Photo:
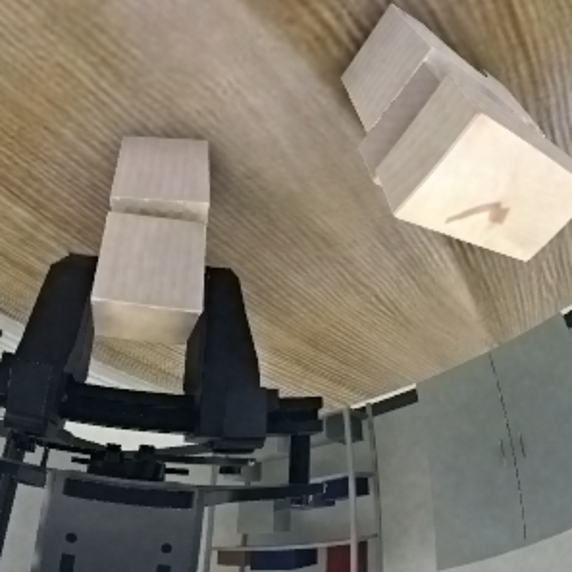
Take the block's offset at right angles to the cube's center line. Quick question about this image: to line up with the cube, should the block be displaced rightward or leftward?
It should be displaced rightward.

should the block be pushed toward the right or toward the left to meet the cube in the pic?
toward the right

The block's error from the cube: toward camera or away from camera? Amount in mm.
Away from camera, 2.2 mm.

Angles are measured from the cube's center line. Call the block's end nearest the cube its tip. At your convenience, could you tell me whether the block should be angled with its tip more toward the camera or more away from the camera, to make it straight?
Away

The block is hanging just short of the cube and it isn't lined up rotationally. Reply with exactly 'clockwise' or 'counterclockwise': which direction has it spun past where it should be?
clockwise

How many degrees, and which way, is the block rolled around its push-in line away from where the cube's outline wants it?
5.6° clockwise.

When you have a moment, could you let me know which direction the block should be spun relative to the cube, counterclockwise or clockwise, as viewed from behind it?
Counterclockwise
